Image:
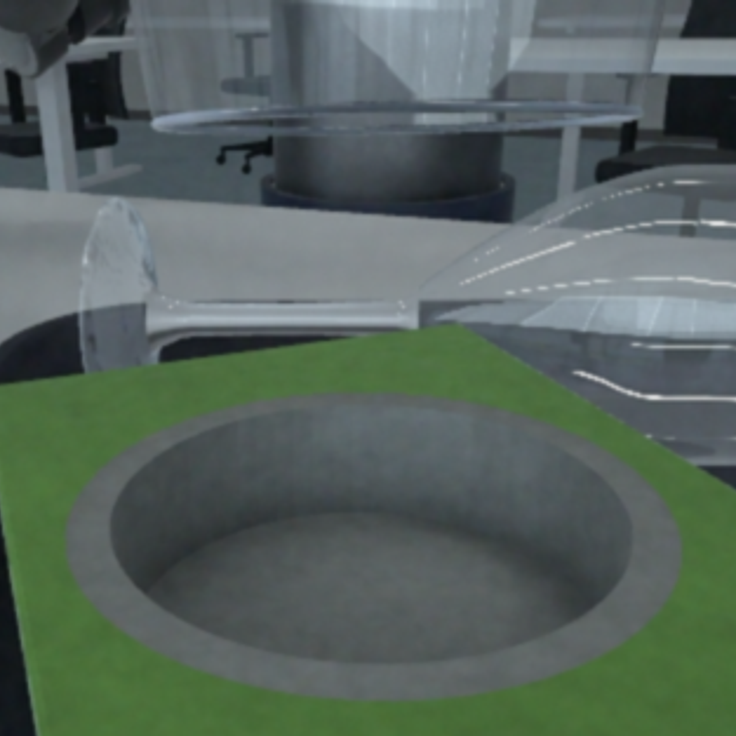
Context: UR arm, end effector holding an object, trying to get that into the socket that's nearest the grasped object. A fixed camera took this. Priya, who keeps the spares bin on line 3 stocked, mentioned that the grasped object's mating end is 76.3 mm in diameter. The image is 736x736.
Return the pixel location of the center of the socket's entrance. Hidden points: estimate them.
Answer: (366, 503)
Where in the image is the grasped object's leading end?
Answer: (391, 127)
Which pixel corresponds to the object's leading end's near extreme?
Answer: (393, 115)
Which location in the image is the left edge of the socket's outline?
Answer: (117, 497)
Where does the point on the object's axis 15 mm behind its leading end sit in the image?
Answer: (392, 20)
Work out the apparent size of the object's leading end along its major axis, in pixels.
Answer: 489 px
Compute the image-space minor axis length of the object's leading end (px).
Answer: 18 px
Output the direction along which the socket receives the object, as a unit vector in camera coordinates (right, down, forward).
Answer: [0.02, 0.91, 0.41]
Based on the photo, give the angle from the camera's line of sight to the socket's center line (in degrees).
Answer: 61°
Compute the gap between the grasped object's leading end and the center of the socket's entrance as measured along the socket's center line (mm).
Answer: 55 mm
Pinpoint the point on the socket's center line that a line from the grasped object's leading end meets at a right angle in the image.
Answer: (372, 144)
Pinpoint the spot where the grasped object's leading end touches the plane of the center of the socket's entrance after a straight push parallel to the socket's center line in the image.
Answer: (383, 455)
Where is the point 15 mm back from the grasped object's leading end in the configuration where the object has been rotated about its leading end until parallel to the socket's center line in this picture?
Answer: (393, 19)
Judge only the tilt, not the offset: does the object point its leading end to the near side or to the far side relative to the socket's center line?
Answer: near side
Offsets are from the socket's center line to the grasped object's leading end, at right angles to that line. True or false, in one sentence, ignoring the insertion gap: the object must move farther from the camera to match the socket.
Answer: False, it must not move farther from the camera.
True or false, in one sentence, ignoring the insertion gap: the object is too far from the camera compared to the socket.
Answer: True, it is too far from the camera.
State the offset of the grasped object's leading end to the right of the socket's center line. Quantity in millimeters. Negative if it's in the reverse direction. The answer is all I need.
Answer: 3
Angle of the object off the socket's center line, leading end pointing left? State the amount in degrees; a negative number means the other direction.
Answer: -1
